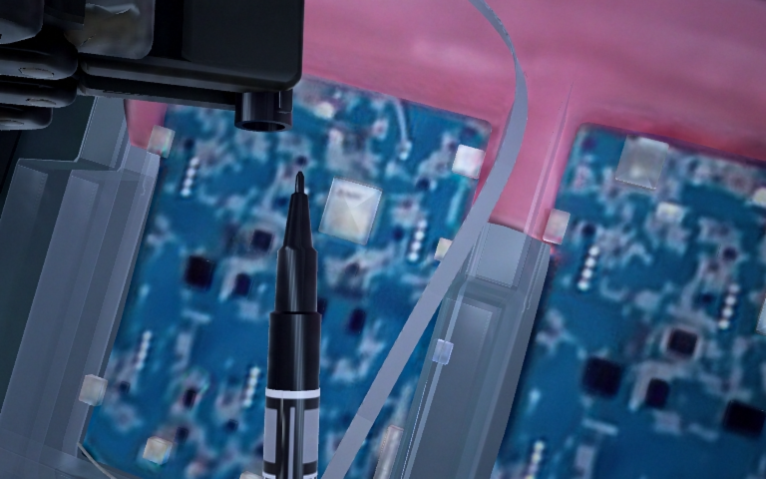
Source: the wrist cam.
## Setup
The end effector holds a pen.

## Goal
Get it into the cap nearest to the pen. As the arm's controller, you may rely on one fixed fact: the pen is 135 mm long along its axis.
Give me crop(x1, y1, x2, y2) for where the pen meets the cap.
crop(150, 60, 440, 350)
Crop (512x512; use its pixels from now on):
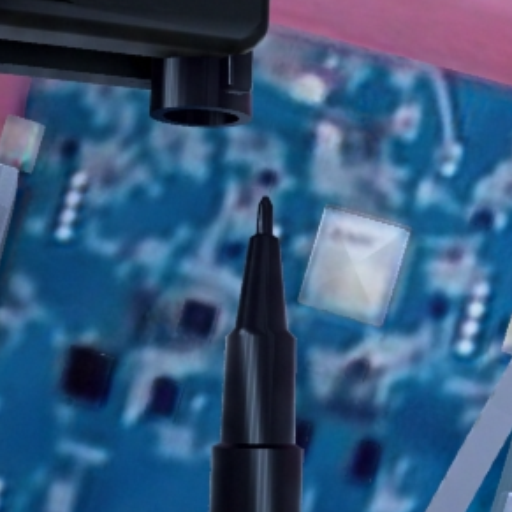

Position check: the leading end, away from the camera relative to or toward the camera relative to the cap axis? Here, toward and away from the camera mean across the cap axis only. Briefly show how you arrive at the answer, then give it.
Leading end at (265,196), cap at (200,116)
Gap along the axis ≈ 8.8 mm
Pushed straight in, it lands at (269,114)
Its miss has a component of 6.5 px toward the camera
Scale that way ≈ 1.98 px/mm
Offset = 6.5 / 1.98 = 3.3 mm
Answer: Toward

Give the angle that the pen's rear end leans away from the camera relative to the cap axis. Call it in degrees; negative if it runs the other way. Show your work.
If it were straight, the pen would be seen about 81° from end-on
It's seen about 81° from end-on
Its rear end leans 81 - 81 = 0°
Answer: 0

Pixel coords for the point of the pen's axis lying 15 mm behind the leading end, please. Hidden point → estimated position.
(260,337)

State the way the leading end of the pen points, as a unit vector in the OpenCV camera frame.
[0.03, -1.00, 0.07]

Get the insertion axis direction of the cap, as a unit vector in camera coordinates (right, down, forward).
[0.03, -1.00, 0.08]

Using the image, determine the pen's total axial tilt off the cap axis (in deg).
1°
